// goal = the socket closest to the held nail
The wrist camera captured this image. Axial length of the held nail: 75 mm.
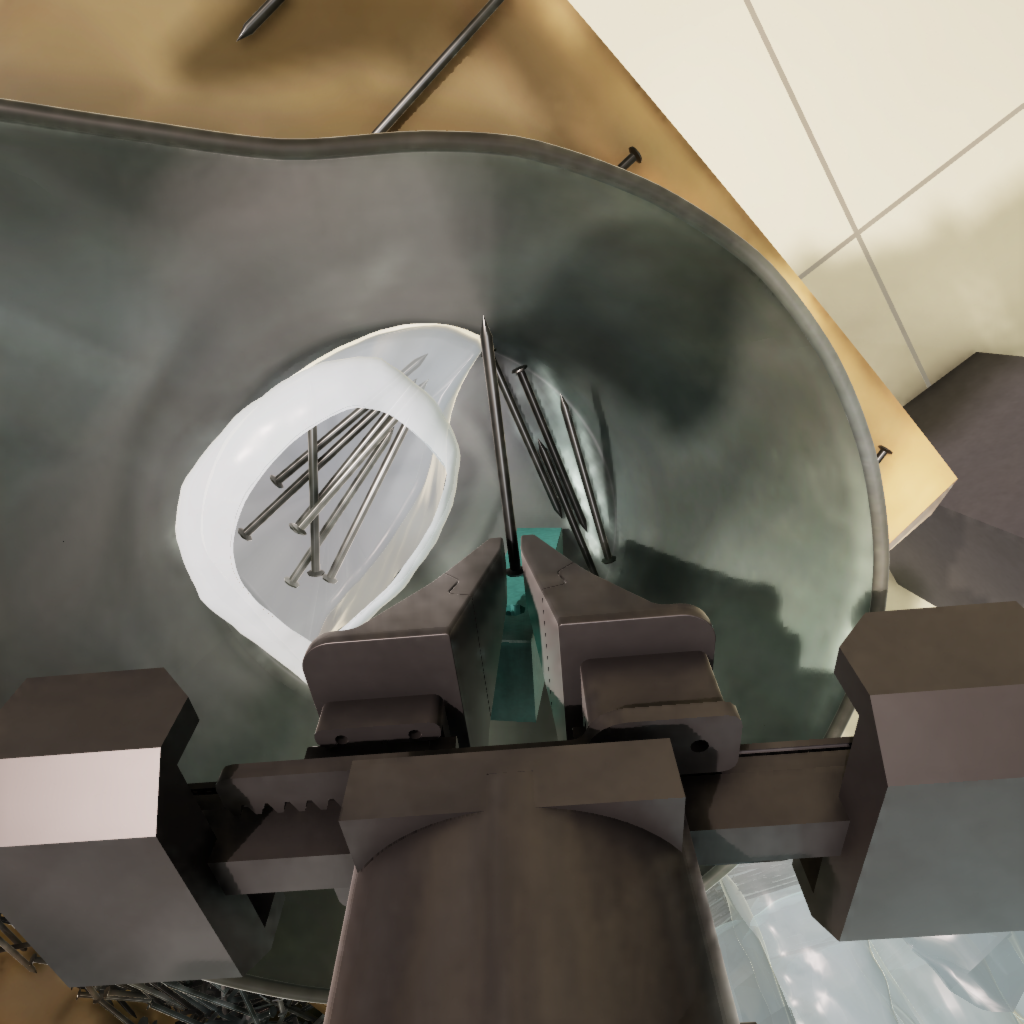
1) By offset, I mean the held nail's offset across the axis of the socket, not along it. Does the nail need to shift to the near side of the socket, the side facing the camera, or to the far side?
far
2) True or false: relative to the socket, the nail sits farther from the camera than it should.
False
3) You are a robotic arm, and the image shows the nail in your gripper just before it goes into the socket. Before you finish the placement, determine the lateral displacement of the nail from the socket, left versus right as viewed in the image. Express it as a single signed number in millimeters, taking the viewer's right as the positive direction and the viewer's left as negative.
+1.6 mm
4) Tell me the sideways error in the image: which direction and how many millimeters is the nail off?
Right, 1.6 mm
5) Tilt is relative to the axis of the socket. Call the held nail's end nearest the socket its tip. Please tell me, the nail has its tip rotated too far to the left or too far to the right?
Too far to the right.
